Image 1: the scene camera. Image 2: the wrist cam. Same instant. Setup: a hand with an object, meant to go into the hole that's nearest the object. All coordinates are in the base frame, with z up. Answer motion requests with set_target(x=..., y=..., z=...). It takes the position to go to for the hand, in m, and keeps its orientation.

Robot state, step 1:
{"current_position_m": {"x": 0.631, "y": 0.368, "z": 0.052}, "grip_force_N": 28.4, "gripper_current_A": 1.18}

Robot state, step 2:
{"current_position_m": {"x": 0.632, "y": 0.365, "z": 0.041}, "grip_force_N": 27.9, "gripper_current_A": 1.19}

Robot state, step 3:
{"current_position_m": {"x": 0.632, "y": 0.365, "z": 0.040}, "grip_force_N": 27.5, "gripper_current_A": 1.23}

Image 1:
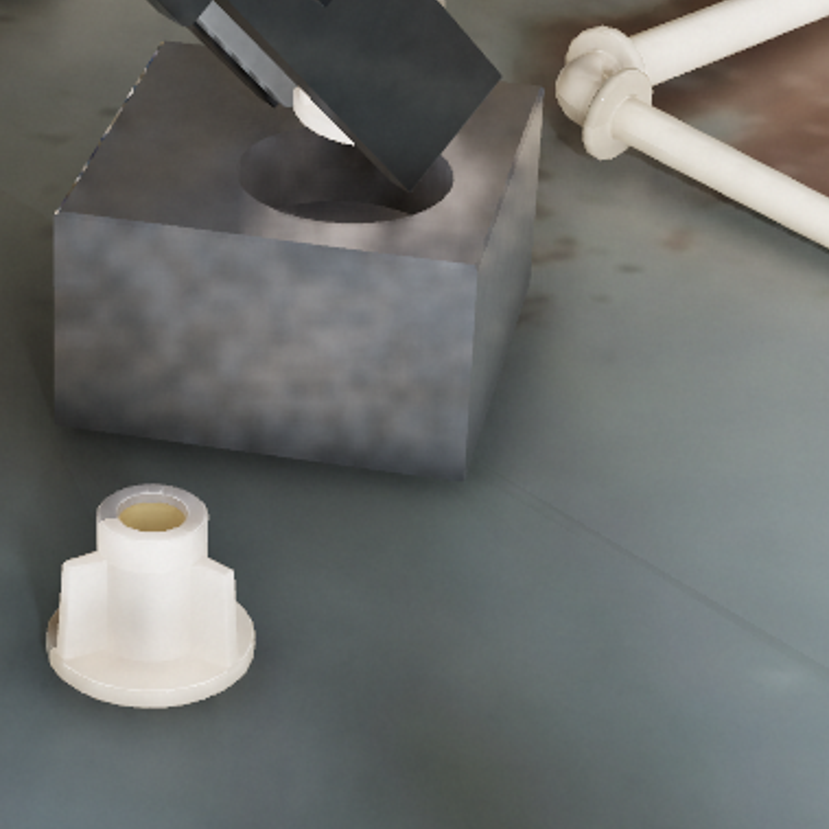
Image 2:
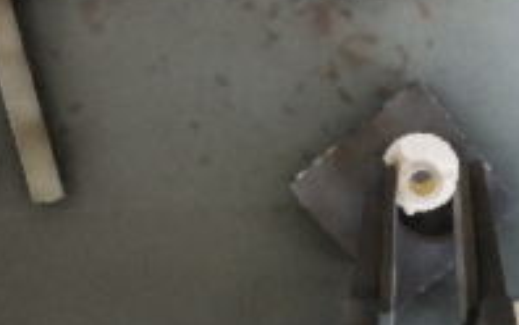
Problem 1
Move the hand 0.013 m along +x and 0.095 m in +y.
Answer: set_target(x=0.645, y=0.460, z=0.040)
